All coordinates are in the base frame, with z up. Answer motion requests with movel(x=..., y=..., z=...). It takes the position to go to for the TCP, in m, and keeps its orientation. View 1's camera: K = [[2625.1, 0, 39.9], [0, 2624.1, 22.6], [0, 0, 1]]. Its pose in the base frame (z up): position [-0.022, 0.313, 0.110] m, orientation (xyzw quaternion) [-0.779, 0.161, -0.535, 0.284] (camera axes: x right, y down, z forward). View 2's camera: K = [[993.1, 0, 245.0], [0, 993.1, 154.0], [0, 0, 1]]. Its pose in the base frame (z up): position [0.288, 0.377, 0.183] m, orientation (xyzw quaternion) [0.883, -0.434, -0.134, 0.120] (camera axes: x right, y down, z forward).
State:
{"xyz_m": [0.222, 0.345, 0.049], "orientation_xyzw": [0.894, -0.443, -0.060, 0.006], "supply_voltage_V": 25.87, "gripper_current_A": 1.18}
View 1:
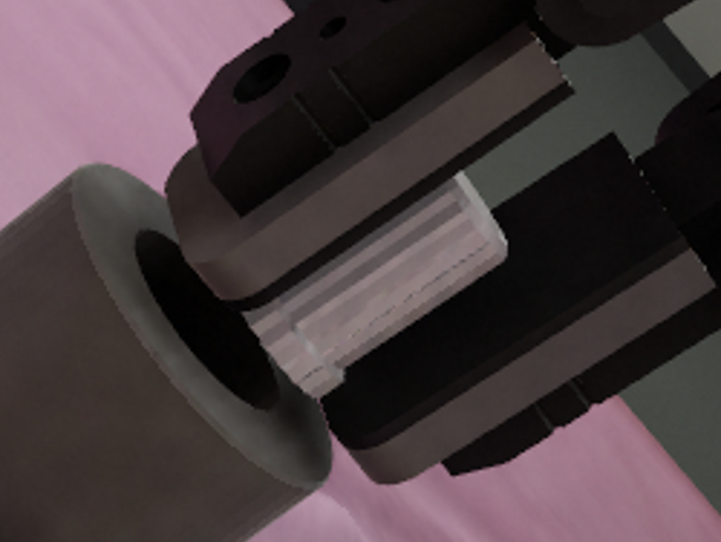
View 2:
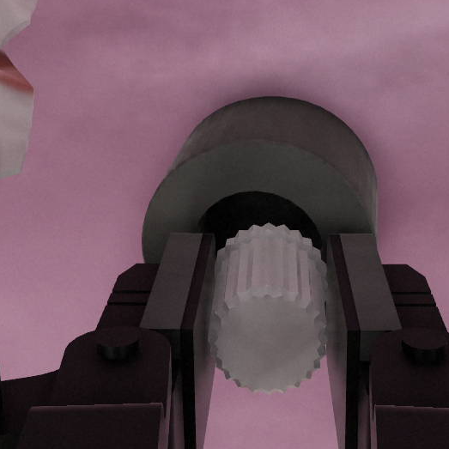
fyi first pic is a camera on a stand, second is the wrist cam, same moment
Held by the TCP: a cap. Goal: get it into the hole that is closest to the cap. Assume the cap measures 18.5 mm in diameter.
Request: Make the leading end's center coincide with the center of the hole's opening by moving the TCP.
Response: movel(x=0.222, y=0.348, z=0.044)
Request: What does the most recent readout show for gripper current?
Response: 1.18 A
